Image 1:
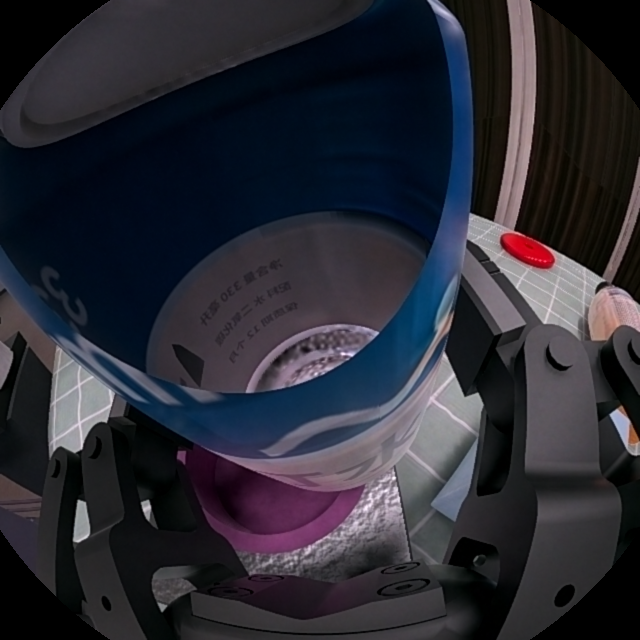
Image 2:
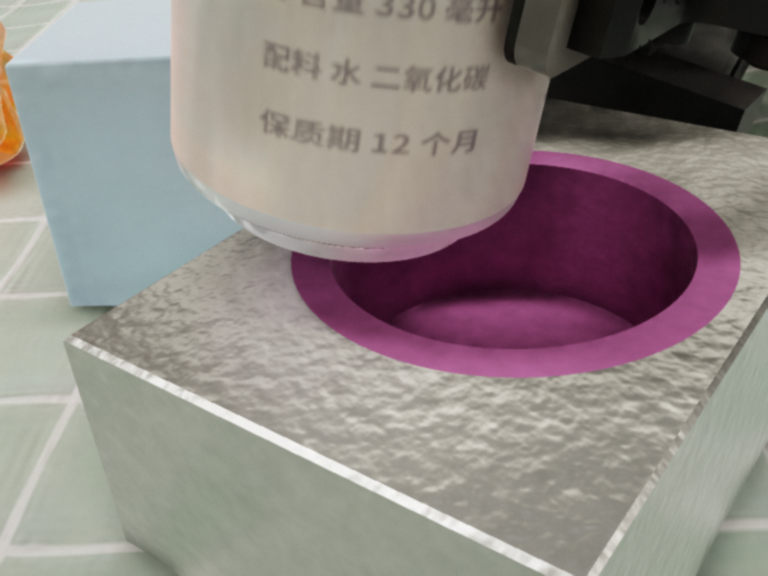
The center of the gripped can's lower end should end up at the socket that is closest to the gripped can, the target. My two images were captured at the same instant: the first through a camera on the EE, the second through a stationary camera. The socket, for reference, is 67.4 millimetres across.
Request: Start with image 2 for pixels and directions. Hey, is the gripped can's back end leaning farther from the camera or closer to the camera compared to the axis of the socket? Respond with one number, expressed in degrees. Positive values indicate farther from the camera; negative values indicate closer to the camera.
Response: -1
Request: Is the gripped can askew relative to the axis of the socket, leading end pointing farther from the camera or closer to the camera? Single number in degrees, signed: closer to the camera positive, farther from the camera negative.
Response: -1
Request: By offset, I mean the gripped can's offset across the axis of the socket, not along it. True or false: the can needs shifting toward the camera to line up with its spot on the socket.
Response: True
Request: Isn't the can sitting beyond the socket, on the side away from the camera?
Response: Yes
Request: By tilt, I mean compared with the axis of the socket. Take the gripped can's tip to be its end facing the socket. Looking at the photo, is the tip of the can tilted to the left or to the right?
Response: To the left.
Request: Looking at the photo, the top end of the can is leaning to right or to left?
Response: right
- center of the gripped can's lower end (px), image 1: [333, 408]
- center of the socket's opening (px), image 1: [263, 449]
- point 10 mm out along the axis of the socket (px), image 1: [256, 439]
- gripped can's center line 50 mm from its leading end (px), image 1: [294, 323]
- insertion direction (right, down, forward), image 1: [0.05, 0.75, 0.66]
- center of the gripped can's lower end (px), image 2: [345, 193]
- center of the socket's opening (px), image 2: [508, 241]
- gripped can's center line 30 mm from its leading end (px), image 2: [364, 39]
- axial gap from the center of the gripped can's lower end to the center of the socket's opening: 8.4 mm
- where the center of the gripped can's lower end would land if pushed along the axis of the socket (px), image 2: [349, 232]
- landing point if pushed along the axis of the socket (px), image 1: [333, 418]
